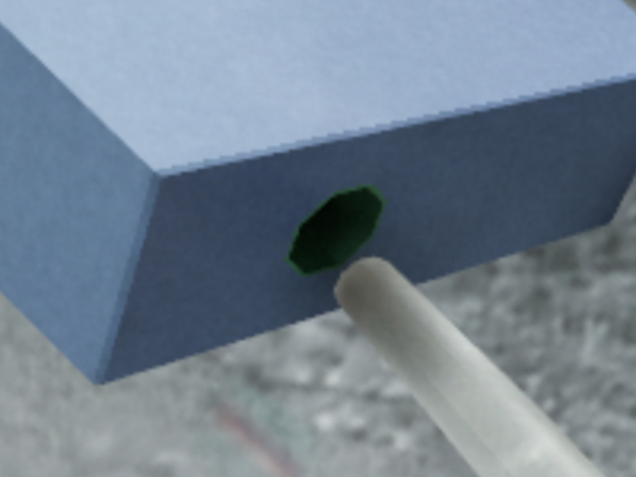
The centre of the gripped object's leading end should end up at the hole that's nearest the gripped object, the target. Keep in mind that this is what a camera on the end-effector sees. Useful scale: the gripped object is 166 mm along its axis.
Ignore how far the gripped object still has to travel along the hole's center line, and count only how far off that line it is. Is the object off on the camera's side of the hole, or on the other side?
the other side
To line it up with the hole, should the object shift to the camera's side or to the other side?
the camera's side
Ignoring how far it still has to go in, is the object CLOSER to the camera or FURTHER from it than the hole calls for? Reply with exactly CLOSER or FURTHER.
FURTHER
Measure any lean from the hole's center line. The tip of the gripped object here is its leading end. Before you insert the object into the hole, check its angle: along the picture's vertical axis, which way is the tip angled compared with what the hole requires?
Up
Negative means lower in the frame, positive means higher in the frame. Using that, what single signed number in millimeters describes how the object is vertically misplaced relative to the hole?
-1.9 mm
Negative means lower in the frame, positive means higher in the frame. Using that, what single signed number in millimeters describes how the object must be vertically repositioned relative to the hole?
+1.9 mm
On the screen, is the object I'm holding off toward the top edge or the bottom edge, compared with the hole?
bottom
